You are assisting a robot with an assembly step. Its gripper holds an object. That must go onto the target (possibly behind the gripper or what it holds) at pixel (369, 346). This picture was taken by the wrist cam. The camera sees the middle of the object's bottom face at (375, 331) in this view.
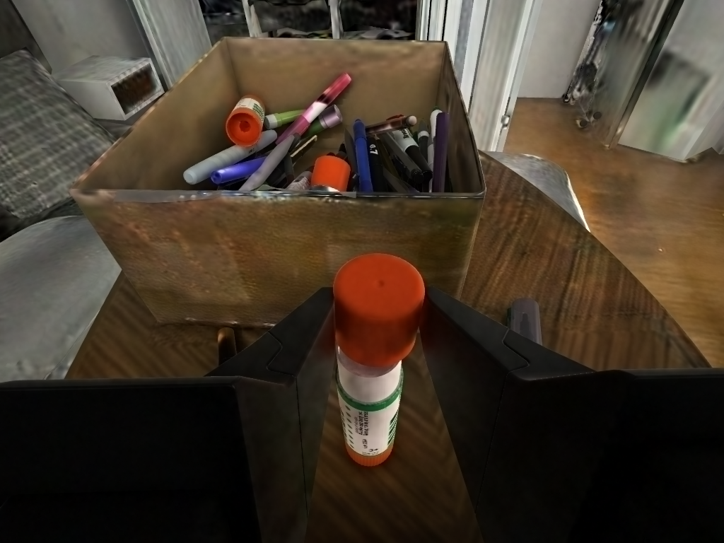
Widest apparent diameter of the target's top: 67 px
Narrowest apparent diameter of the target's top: 59 px
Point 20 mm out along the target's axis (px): (369, 312)
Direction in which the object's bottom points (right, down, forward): [-0.02, 0.69, 0.73]
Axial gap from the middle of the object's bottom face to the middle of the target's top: 10 mm
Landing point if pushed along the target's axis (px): (375, 347)
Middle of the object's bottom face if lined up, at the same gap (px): (369, 329)

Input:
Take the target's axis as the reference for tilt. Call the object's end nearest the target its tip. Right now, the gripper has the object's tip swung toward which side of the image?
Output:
Left

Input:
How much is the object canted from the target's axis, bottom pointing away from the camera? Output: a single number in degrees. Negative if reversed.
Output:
-1

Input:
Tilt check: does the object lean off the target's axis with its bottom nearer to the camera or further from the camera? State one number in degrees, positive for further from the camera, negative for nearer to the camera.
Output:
-1
